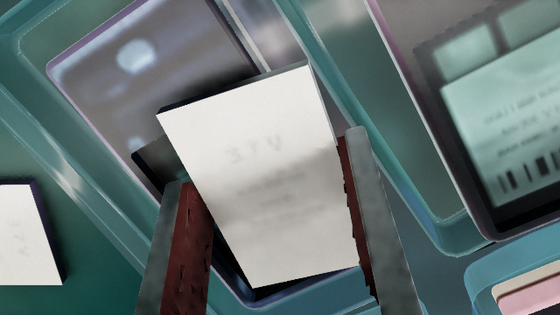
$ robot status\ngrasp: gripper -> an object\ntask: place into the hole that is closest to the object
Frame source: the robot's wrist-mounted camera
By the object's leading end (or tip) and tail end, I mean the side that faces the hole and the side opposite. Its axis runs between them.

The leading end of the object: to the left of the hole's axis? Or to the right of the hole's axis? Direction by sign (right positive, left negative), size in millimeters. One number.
+7

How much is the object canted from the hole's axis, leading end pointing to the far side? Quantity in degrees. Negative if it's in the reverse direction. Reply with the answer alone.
-5

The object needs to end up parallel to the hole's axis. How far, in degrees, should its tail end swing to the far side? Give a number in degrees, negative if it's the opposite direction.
-5

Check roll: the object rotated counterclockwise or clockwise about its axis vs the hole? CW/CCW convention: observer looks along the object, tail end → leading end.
clockwise

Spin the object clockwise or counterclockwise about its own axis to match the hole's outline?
counterclockwise

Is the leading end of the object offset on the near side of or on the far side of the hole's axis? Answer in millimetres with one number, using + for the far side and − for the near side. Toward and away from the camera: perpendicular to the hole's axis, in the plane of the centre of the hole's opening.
-13

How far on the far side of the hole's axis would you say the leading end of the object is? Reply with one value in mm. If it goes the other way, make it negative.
-13

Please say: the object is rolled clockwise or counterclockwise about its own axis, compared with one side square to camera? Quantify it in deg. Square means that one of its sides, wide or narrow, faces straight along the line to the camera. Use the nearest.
counterclockwise, 26°
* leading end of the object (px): (276, 185)
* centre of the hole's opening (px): (250, 207)
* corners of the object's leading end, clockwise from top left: (160, 107), (308, 58), (375, 251), (253, 278)
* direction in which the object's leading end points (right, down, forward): [0.06, -0.52, 0.85]

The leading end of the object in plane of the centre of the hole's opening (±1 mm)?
no
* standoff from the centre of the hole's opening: 6 mm
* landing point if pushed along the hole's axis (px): (277, 175)
